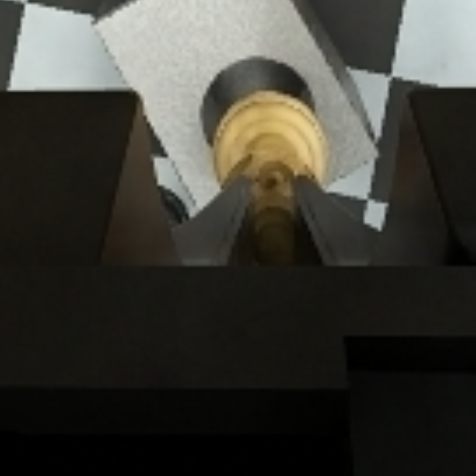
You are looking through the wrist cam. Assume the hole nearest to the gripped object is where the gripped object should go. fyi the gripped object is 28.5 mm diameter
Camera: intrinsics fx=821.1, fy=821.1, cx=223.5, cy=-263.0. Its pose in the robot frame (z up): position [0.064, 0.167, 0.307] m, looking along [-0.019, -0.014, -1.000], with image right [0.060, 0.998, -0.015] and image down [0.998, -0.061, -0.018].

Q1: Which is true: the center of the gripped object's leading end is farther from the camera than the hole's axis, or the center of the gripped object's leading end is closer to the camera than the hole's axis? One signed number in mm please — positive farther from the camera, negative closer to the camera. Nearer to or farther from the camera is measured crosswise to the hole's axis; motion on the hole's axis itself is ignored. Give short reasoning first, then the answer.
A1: Leading end at (269, 153), hole at (258, 116)
Gap along the axis ≈ 11.9 mm
Pushed straight in, it lands at (267, 131)
Its miss has a component of 15.9 px farther from the camera
Scale that way ≈ 3.84 px/mm
Offset = 15.9 / 3.84 = 4.1 mm
Answer: 4.1

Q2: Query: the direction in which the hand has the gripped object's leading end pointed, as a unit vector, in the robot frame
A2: [0.23, 0.01, -0.97]

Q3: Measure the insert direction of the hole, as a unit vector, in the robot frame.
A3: [0.00, 0.00, -1.00]

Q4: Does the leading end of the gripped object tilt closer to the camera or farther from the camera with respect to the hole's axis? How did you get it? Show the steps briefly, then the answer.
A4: If it were straight, the gripped object would be seen about 26° from end-on
It's seen about 13° from end-on
Its rear end leans 26 - 13 = 13° closer to the camera, so its leading end points farther from the camera
Answer: farther

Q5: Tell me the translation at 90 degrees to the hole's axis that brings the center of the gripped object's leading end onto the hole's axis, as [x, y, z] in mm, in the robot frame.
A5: [-4.1, -2.2, 0.0]
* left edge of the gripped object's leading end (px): (211, 156)
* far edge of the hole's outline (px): (262, 175)
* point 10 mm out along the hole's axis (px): (259, 133)
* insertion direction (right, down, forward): [0.02, 0.02, 1.00]
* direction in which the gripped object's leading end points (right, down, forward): [0.04, 0.25, 0.97]
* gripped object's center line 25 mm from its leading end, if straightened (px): (273, 209)
